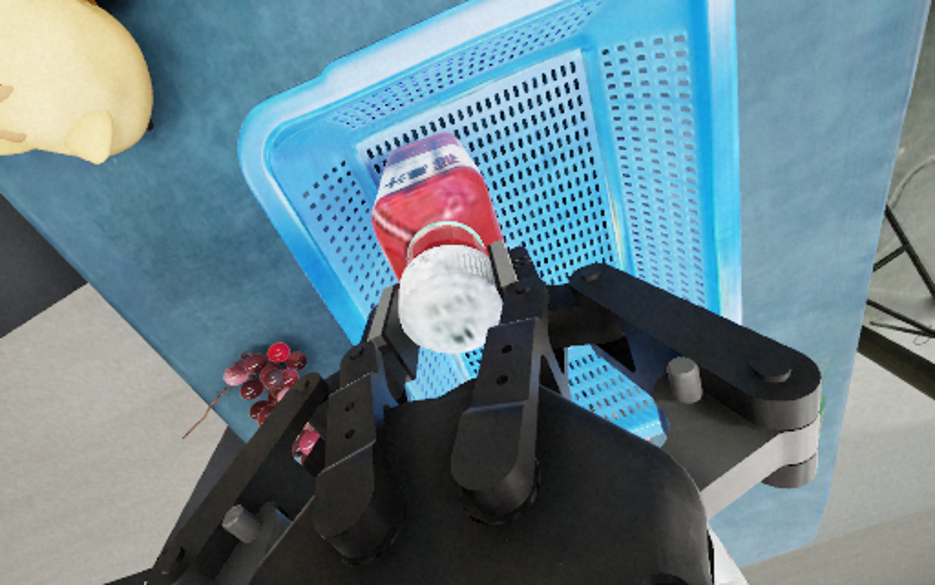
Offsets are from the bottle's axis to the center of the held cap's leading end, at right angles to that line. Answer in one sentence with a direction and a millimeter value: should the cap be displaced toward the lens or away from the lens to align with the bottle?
It should be displaced 2 mm toward the lens.
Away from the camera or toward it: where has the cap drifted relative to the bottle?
Away from it
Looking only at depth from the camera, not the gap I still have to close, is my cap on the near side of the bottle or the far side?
It's on the far side.
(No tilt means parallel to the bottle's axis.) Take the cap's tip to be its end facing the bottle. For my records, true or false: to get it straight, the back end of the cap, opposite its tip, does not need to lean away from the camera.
True
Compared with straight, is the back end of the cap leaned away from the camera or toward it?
Away from the camera
